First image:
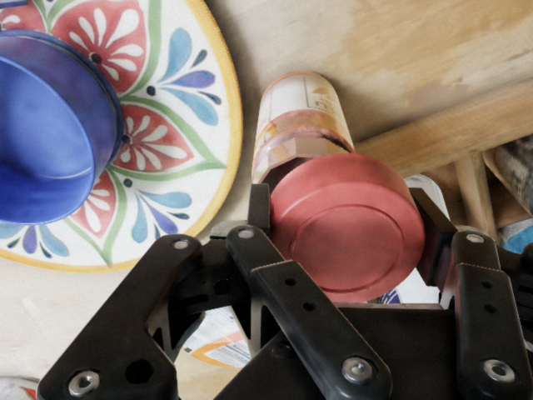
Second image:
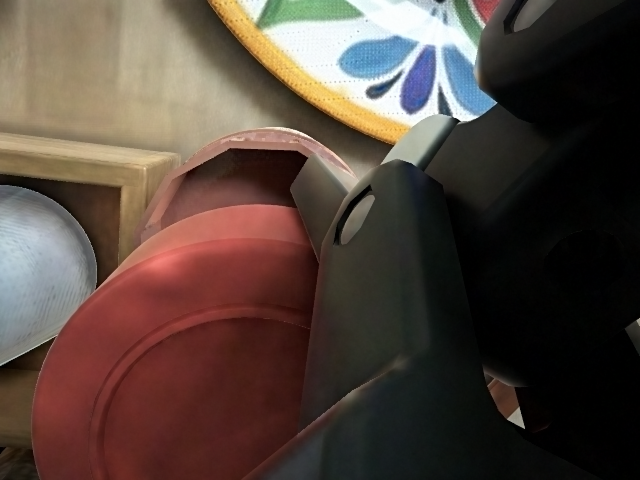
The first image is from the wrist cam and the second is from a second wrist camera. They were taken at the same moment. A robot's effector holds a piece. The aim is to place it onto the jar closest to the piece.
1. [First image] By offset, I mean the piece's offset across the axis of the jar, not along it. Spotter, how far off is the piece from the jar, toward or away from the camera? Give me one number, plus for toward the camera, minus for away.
+4.7 mm

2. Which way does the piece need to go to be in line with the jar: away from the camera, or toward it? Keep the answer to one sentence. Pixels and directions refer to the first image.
It needs to go away from the camera.

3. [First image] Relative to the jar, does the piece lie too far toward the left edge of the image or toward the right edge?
It lies too far toward the right edge.
